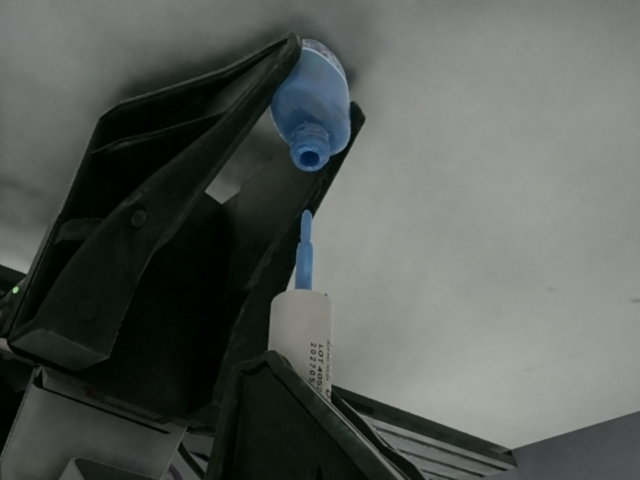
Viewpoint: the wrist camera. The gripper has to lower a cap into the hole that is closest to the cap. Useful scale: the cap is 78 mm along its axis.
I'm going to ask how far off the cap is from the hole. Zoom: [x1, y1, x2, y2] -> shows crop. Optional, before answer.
[180, 130, 360, 310]
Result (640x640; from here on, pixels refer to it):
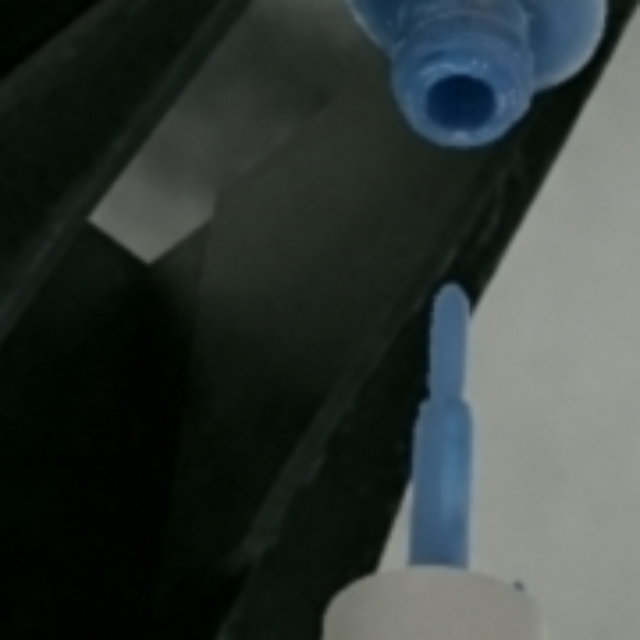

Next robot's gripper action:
Move the cap 7.0 mm toward the viewer. Then push it straight in.

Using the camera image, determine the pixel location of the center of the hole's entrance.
(460, 103)

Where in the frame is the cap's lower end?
(452, 289)

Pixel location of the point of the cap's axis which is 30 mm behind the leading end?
(437, 579)

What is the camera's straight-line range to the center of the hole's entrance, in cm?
17.2 cm

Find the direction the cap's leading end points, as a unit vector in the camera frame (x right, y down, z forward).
[0.02, -0.77, 0.63]

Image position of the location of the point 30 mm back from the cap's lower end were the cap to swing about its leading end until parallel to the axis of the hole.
(445, 576)

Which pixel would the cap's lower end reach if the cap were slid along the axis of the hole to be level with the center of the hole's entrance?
(455, 161)

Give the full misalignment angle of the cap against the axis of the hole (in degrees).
1.4°
